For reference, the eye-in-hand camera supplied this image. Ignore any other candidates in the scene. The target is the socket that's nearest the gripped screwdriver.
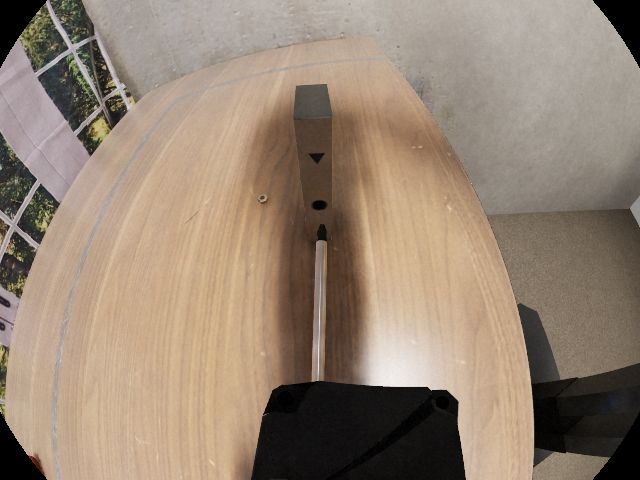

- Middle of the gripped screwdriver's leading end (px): x=322, y=224
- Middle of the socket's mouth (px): x=319, y=205
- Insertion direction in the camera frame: [-0.04, -0.84, 0.54]
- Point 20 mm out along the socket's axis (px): x=320, y=231
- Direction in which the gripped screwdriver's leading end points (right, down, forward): [0.03, -0.91, 0.41]
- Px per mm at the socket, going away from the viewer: 1.0
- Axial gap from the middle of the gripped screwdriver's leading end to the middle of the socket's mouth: 19.8 mm
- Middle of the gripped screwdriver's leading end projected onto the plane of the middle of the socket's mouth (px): x=320, y=198
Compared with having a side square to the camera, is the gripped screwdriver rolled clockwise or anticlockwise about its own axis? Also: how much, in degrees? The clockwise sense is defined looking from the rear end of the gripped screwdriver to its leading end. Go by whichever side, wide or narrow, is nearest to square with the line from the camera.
Hard to tell from this view: probably between 29 deg clockwise and 9 deg anticlockwise. A closer look or another angle would help.
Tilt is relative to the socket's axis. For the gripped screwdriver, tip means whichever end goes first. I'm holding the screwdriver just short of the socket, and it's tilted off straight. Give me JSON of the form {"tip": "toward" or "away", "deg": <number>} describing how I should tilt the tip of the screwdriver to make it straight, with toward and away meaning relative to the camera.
{"tip": "away", "deg": 8}
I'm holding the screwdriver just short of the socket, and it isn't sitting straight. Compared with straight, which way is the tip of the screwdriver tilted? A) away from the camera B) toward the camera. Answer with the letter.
B
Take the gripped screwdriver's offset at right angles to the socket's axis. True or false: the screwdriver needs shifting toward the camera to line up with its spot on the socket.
False
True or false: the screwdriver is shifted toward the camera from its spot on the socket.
True
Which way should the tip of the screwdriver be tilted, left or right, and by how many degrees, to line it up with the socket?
Left, 4 degrees
